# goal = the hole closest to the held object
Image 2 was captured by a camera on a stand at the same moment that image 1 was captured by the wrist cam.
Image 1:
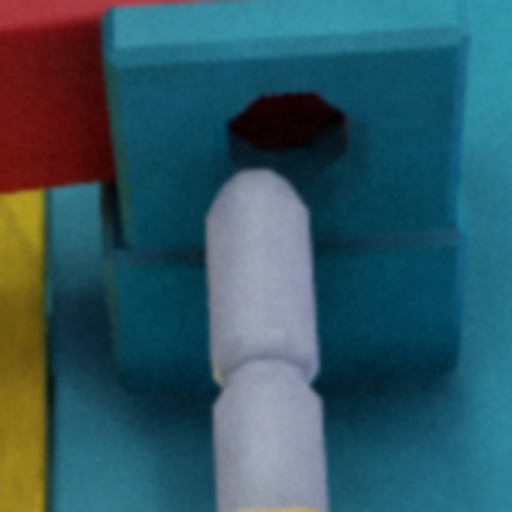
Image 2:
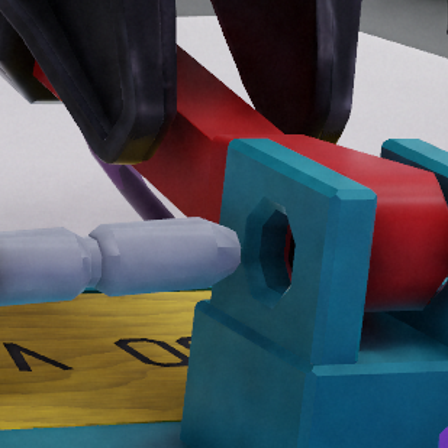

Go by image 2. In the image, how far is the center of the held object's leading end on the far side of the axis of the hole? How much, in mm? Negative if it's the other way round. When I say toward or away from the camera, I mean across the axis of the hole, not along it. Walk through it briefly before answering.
Image 2: leading end at (232, 250), hole at (269, 252)
Image 1: leading end at (255, 188), hole at (289, 150)
Let g be the gap along the axis, d the offset away from image 2's camera, and s the offset downward in image 2
s ≈ -0.4 mm
In image 2 it looks 4.4 mm out along the axis: 0.89 g + 0.46 d = 4.4
In image 1 it looks -2.9 mm across the axis (right is positive): -0.97 d + 0.23 s = -2.9
Solving: g = 3.4 mm, d = 2.9 mm
So: 2.9
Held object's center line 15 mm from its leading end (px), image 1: (264, 344)
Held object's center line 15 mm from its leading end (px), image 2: (117, 259)
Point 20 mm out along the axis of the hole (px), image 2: (116, 255)
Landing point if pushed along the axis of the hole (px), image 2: (258, 249)
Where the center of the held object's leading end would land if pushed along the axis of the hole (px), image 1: (254, 155)
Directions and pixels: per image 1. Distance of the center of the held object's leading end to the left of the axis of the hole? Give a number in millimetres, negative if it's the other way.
2.9
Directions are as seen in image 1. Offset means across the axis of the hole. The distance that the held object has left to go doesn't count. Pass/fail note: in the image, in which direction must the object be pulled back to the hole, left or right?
Right
